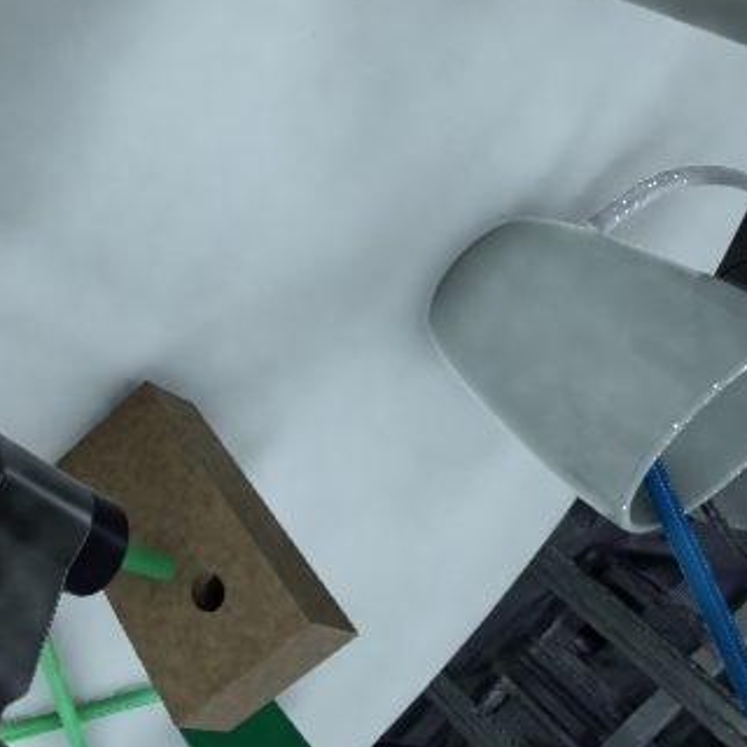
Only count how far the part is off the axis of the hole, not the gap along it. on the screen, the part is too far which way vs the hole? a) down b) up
b
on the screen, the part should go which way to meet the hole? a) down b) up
a
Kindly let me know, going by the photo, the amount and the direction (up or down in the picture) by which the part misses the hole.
Up, 3.6 mm
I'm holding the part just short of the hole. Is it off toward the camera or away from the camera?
It's off away from the camera.
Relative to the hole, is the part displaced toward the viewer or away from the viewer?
Away from the viewer
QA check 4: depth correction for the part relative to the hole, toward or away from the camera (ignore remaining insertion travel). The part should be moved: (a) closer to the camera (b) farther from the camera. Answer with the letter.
a
